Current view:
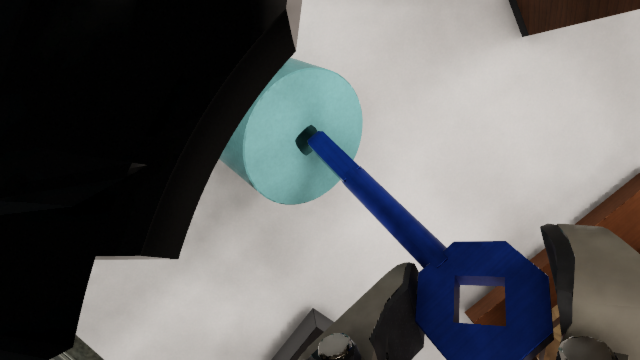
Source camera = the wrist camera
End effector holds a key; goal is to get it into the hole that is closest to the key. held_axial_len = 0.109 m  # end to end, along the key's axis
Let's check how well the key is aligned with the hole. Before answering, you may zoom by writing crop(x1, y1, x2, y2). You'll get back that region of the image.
crop(280, 100, 380, 200)
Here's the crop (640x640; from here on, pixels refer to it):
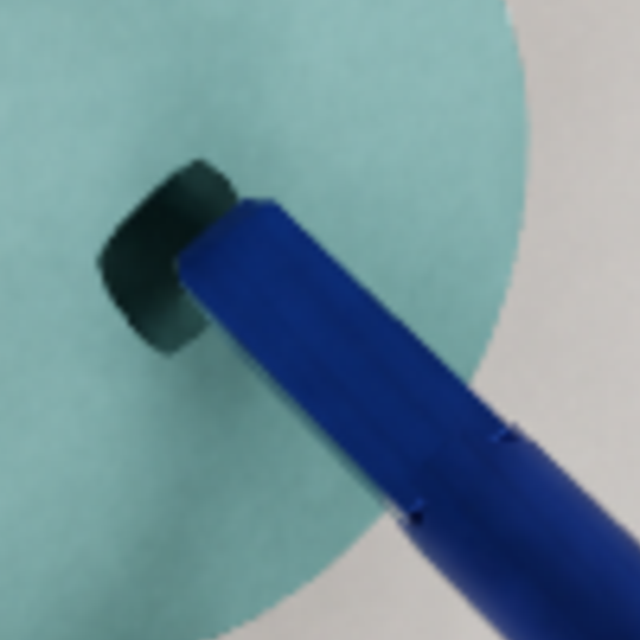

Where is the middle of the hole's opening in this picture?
[183, 258]

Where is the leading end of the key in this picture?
[228, 252]

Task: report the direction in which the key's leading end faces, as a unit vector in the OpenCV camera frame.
[-0.50, -0.55, 0.67]

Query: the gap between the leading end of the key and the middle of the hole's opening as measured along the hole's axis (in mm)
3

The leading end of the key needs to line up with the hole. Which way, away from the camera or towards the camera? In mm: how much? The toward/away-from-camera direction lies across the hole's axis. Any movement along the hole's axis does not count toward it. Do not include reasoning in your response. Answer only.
1 mm towards

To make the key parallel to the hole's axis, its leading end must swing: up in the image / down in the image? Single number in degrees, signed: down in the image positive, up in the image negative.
11

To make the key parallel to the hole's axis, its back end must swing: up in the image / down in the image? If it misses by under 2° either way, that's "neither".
Up

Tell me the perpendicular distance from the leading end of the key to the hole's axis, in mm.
2
